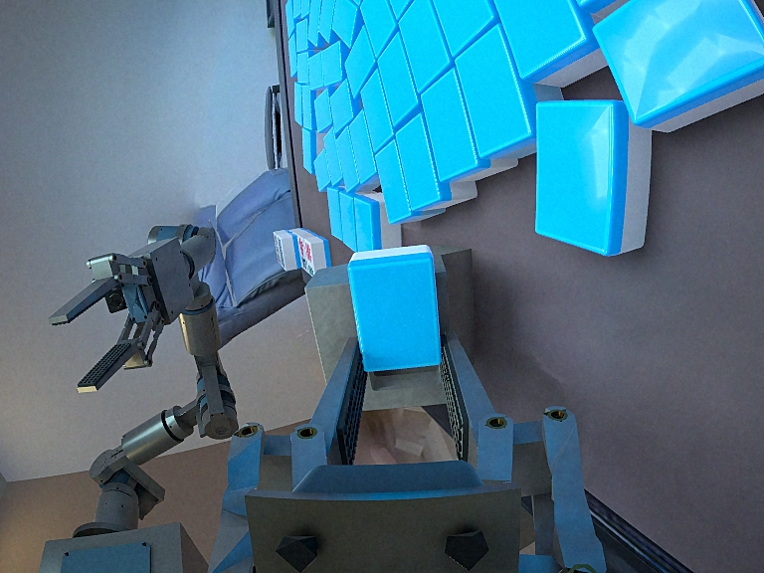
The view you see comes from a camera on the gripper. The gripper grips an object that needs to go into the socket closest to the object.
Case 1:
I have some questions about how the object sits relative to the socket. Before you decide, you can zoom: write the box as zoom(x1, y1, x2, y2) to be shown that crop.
zoom(230, 100, 610, 480)
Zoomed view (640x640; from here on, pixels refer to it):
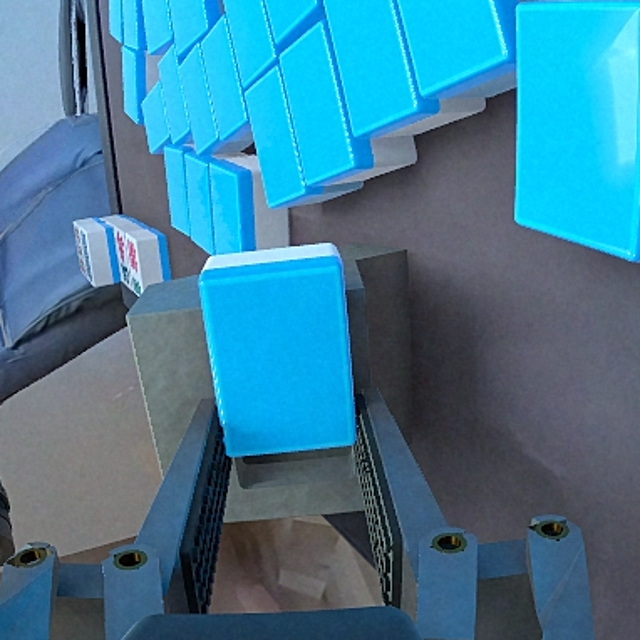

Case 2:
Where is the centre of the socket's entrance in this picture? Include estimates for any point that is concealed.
(288, 413)

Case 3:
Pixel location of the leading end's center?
(280, 335)

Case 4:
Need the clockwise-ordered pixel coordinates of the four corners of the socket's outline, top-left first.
(213, 341), (341, 326), (355, 478), (240, 489)

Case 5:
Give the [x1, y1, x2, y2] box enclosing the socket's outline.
[213, 326, 355, 489]

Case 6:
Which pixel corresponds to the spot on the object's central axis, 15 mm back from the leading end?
(280, 353)

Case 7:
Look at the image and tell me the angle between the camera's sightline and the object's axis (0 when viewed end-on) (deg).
19

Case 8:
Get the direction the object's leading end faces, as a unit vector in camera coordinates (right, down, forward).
[0.03, -0.29, 0.96]

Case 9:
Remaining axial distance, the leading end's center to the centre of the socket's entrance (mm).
2.4 mm

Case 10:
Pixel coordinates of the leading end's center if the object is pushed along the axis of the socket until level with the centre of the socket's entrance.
(280, 332)

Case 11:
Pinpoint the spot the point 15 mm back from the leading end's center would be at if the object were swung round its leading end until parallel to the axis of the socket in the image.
(279, 355)

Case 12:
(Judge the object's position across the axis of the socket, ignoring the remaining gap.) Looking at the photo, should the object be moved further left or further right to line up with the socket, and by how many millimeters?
Further right, 3.2 mm

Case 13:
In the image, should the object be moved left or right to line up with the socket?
Right

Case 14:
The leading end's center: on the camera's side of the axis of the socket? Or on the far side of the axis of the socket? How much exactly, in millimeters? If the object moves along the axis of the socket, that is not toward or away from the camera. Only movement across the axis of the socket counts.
26.5 mm to the camera's side

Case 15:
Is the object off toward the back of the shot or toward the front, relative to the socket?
Toward the front

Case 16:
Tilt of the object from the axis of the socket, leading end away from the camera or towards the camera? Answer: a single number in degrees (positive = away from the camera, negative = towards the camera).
2
